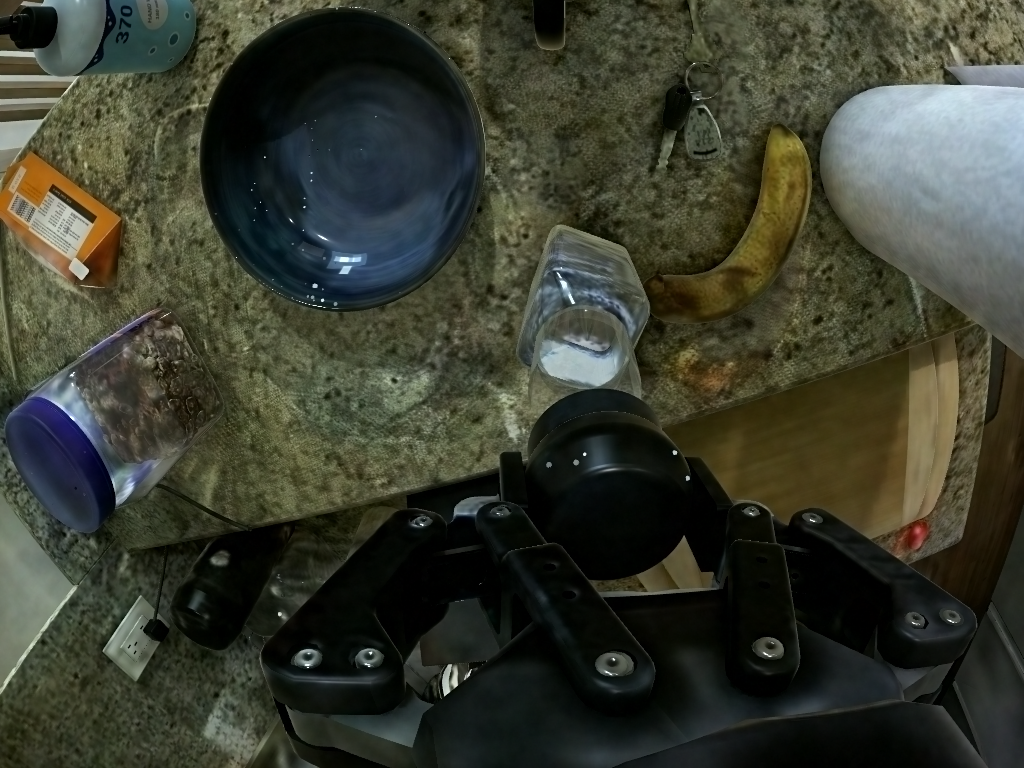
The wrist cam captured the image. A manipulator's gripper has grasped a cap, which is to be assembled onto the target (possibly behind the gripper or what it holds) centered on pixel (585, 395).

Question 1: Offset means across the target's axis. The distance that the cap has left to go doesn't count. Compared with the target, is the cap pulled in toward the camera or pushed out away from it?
Pushed out
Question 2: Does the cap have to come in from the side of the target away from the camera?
Yes
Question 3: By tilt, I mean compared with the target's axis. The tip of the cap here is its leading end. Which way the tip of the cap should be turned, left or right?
It should be turned to the right.
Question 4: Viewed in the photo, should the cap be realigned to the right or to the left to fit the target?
Left
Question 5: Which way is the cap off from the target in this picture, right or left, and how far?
Right, 3.1 mm
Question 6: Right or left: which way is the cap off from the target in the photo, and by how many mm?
Right, 3.1 mm
